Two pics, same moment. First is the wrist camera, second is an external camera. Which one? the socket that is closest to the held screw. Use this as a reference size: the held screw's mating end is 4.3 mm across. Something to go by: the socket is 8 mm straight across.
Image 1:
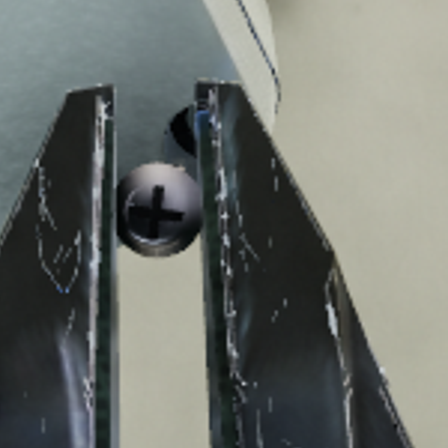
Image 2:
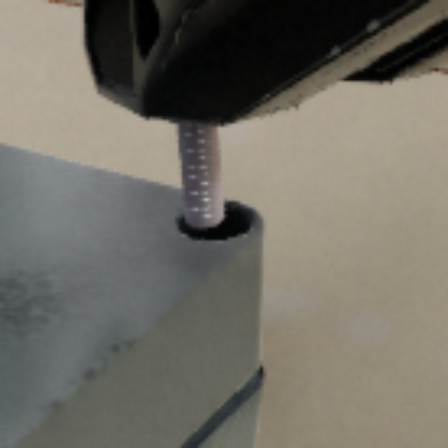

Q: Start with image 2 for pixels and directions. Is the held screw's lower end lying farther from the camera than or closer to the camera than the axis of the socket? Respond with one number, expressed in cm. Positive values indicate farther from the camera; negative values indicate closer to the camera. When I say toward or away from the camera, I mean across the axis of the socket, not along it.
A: -0.45
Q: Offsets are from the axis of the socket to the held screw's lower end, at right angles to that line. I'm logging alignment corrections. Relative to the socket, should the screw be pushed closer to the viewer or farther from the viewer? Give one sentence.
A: It should be pushed farther from the viewer.
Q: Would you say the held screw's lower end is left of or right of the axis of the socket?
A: Left
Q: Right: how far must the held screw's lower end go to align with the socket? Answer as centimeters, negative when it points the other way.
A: 0.09
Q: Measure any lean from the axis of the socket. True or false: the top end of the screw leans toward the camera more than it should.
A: False
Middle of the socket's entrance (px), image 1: x=208, y=146
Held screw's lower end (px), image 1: x=171, y=187
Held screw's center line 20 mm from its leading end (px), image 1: x=158, y=208
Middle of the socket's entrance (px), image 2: x=214, y=220
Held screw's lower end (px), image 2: x=205, y=223
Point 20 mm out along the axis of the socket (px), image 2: x=223, y=45
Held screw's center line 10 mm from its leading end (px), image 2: x=197, y=131
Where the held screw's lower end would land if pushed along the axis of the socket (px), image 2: x=204, y=241
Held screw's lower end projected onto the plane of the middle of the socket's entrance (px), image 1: x=172, y=180
